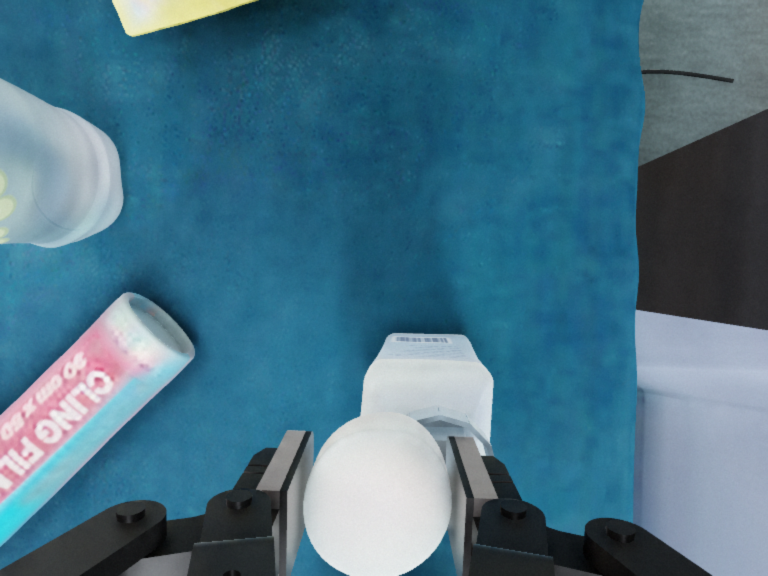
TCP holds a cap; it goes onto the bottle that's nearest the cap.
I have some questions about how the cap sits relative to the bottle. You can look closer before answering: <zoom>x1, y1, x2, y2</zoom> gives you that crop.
<zoom>220, 206, 590, 576</zoom>
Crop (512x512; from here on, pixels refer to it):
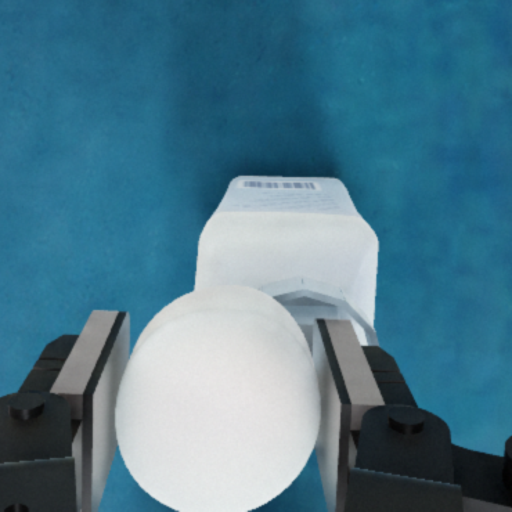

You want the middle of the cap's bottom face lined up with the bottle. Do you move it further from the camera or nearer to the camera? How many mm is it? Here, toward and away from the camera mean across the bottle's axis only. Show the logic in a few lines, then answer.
Leading end at (220, 379), bottle at (301, 371)
Gap along the axis ≈ 6.2 mm
Pushed straight on, it lands at (221, 368)
Its miss has a component of 6.1 px nearer to the camera
Scale that way ≈ 5.04 px/mm
Offset = 6.1 / 5.04 = 1.2 mm
Answer: further, 1.2 mm
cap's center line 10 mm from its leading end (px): (218, 400)
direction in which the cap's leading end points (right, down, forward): [0.02, -0.01, 1.00]
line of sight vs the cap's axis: 20°
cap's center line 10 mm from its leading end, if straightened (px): (218, 401)
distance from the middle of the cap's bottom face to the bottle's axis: 15.8 mm
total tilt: 1°
